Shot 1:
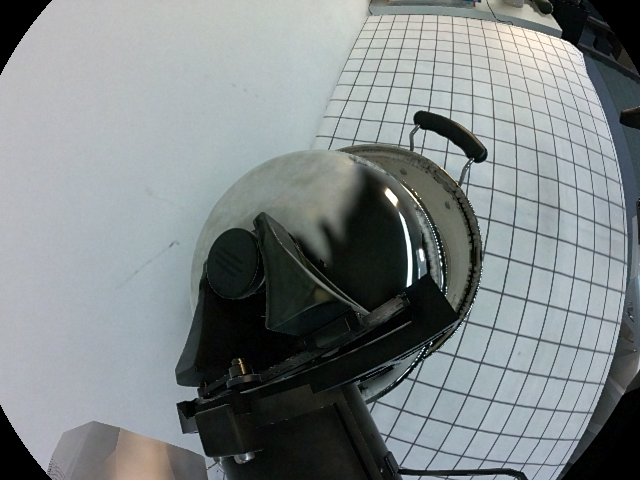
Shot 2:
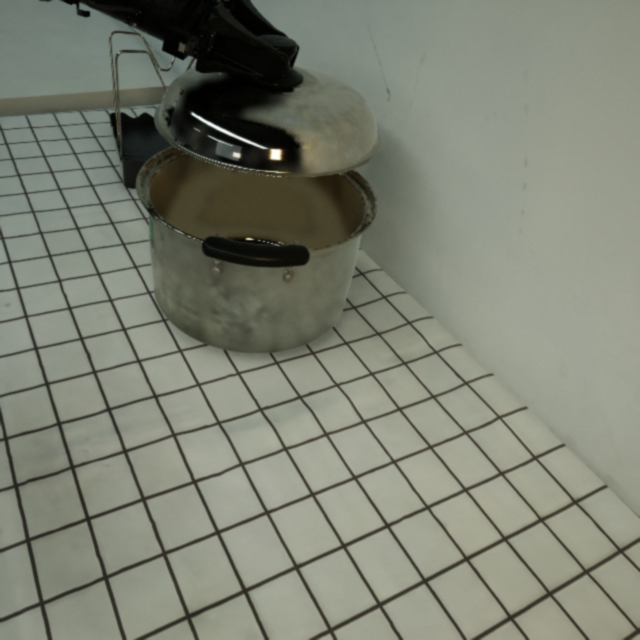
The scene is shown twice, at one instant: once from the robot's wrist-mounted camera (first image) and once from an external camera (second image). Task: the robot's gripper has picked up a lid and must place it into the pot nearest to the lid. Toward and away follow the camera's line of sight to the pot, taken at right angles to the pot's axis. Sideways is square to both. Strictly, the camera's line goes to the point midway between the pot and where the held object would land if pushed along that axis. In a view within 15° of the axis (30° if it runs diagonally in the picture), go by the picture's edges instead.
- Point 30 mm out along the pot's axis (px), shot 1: (346,242)
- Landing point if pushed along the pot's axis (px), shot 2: (266,165)
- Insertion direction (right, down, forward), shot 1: [0.37, 0.24, 0.90]
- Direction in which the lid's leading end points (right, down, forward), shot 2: [-0.13, 0.77, 0.63]
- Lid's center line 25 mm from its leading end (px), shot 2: (272,99)
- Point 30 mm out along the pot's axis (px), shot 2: (263,156)
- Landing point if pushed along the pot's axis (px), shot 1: (318,282)
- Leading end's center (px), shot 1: (297,277)
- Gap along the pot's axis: 42.4 mm
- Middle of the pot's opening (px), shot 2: (260,186)
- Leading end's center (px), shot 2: (270,125)
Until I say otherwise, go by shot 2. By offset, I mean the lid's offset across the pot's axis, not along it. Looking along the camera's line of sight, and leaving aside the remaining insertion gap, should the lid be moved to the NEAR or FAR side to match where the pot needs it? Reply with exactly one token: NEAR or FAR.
NEAR
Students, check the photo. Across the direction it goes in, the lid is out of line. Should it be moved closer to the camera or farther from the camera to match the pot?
Closer
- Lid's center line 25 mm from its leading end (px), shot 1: (281,273)
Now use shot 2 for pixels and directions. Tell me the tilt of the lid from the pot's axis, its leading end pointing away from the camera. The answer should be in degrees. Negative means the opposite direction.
0
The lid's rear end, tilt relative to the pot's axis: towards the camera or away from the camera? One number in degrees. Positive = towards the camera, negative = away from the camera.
0
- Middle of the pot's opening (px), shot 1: (355,250)
